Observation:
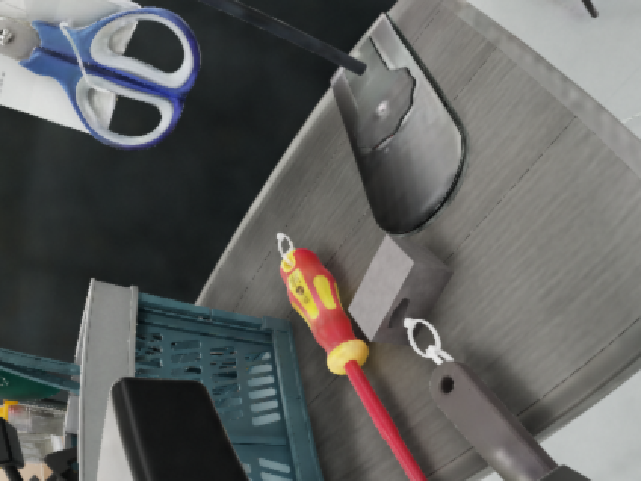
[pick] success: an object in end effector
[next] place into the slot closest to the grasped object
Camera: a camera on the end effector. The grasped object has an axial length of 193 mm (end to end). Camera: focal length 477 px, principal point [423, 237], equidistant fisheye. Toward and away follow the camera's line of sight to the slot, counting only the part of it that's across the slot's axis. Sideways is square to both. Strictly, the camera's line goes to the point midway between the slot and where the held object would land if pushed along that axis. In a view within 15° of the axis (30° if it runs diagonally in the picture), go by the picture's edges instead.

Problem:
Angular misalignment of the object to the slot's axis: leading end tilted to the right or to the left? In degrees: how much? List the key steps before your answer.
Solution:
Leading end at [406, 319]
50 mm back along its center line: [463, 383]
If it were straight, that would be at [462, 384]
The difference has a component of 1.8 px to the right
At about 2.31 px/mm, that's 1.8 / 2.31 = 0.8 mm
Its back end leans asin(0.8 / 50) = 1° that way, so its leading end points to the left
Answer: left, 1°
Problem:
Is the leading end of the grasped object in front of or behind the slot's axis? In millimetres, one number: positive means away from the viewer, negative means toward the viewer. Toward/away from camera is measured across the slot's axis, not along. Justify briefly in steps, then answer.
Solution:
Leading end at [406, 319], slot at [398, 313]
Gap along the axis ≈ 1.3 mm
Pushed straight in, it lands at [405, 317]
Its miss has a component of 7.4 px away from the viewer
Scale that way ≈ 1.34 px/mm
Offset = 7.4 / 1.34 = 5.5 mm
Answer: 5.5
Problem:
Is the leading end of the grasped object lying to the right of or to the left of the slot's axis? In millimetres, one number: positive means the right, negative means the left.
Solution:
1.4
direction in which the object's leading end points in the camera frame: [-0.51, -0.44, 0.74]
